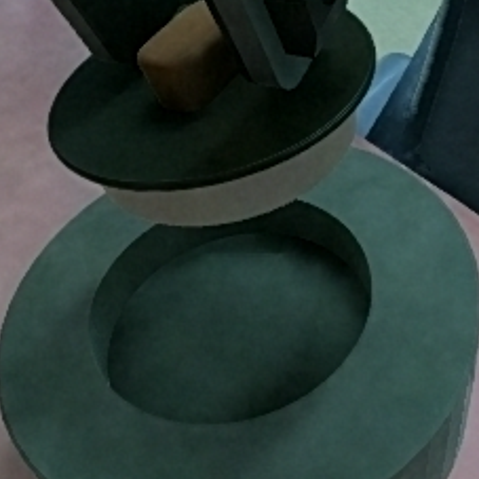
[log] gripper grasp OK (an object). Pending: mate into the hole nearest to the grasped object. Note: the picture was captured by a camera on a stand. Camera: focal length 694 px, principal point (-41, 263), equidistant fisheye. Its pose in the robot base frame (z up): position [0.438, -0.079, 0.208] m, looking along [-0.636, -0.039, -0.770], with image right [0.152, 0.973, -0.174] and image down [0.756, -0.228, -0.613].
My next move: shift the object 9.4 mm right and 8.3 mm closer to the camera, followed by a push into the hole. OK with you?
No. That move goes the wrong way. Shift the object 9.4 mm left and 8.3 mm closer to the camera. Then push it straight in.

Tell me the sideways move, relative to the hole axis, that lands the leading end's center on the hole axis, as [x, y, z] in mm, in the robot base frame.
[6.5, -10.6, -1.6]

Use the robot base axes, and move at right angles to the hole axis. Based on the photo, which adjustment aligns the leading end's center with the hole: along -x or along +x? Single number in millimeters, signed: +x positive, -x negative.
6.5

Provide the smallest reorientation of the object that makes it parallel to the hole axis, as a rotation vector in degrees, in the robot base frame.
[0, 1, 0]

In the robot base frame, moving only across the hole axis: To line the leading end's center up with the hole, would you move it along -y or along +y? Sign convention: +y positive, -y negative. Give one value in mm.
-10.6

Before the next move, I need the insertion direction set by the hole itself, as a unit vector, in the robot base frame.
[0.21, 0.28, -0.94]
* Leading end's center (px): (224, 132)
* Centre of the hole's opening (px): (225, 294)
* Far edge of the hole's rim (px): (201, 202)
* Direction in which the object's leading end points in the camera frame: [0.46, 0.68, 0.57]
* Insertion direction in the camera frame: [0.46, 0.67, 0.57]

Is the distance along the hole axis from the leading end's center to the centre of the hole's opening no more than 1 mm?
No
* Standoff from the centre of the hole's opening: 32.4 mm
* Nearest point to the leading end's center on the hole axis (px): (184, 174)
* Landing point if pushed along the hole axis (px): (259, 254)
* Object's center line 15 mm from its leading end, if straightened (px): (202, 64)
